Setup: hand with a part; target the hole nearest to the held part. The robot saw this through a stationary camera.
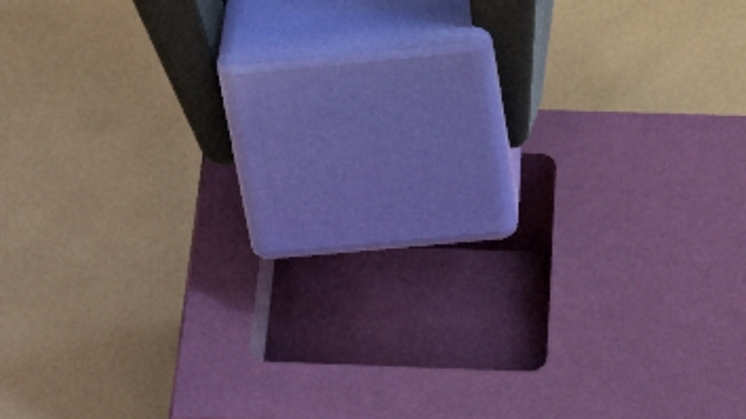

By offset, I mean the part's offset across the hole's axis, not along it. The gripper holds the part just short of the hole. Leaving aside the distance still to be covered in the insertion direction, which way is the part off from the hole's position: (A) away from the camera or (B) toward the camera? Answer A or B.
A
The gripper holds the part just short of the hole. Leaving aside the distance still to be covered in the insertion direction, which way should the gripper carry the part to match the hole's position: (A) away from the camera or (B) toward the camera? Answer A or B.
B
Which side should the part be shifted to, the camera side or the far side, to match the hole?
The camera side, 4 mm.
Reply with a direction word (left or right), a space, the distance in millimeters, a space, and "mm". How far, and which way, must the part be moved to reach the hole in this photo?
right 1 mm
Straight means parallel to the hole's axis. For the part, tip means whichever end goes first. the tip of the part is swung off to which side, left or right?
right
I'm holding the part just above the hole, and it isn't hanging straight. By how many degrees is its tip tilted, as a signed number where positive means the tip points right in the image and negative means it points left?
7.4°
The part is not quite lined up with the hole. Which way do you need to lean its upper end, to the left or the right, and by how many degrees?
To the right, 7.4°
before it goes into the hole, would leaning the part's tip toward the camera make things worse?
yes
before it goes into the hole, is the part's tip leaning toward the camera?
yes
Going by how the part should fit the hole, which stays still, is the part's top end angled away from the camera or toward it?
The top end is angled 10.2 degrees away from the camera.
